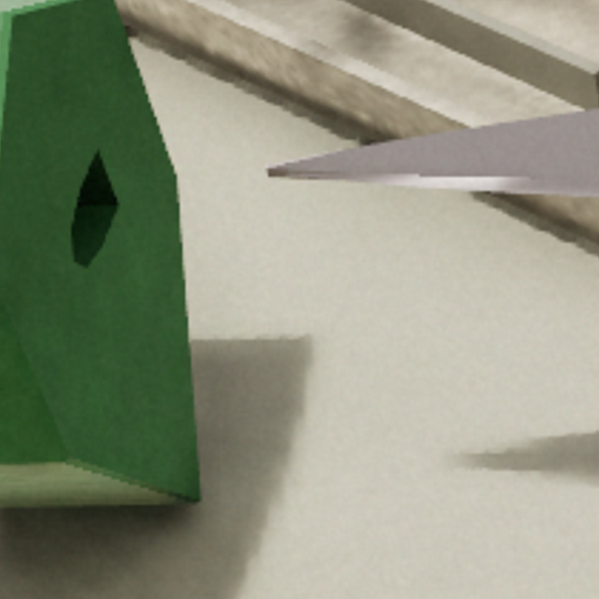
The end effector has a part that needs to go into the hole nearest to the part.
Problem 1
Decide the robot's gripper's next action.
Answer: Move the part 3.0 mm down in the image. Then slide it straight in.
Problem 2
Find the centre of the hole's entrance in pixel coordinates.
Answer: (91, 218)
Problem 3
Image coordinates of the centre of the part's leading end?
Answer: (267, 172)
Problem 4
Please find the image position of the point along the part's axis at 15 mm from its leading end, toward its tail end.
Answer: (449, 163)
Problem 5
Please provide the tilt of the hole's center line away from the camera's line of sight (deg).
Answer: 67
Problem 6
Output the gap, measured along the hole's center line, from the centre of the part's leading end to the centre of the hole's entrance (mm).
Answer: 15.4
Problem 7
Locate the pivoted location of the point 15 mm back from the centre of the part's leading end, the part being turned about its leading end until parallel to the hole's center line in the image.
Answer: (449, 163)
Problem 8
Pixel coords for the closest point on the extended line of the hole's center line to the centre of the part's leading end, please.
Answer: (271, 210)
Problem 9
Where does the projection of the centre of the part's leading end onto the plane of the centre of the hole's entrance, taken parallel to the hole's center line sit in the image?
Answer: (87, 180)
